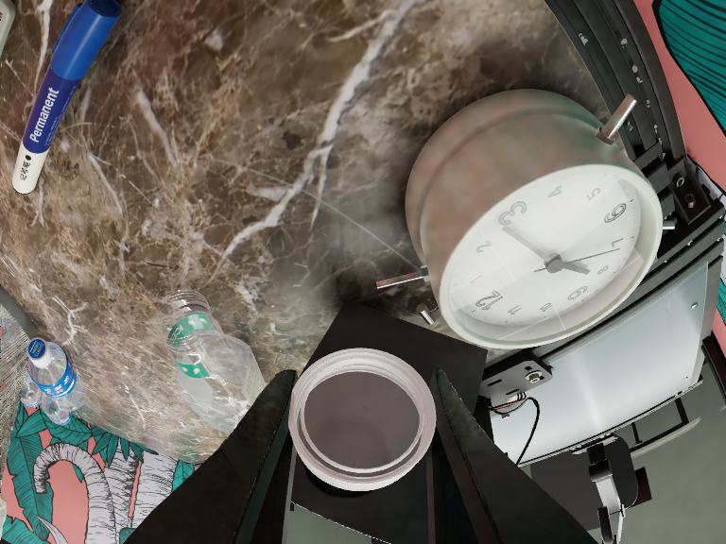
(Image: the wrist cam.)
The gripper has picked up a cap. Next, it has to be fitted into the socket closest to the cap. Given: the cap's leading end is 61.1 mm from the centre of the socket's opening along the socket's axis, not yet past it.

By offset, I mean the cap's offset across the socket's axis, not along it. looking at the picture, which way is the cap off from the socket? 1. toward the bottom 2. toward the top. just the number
1
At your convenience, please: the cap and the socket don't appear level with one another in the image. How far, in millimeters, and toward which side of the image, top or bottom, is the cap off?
Toward the bottom, 4.3 mm
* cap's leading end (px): [359, 426]
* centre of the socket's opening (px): [346, 455]
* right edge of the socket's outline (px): [391, 455]
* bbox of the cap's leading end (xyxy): [292, 368, 424, 491]
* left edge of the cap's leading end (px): [292, 423]
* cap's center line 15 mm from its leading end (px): [362, 411]
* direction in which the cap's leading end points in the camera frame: [-0.07, 0.69, 0.72]
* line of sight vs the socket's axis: 13°
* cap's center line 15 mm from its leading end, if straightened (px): [362, 410]
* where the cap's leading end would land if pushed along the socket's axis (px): [353, 463]
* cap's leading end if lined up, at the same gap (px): [348, 413]
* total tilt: 1°
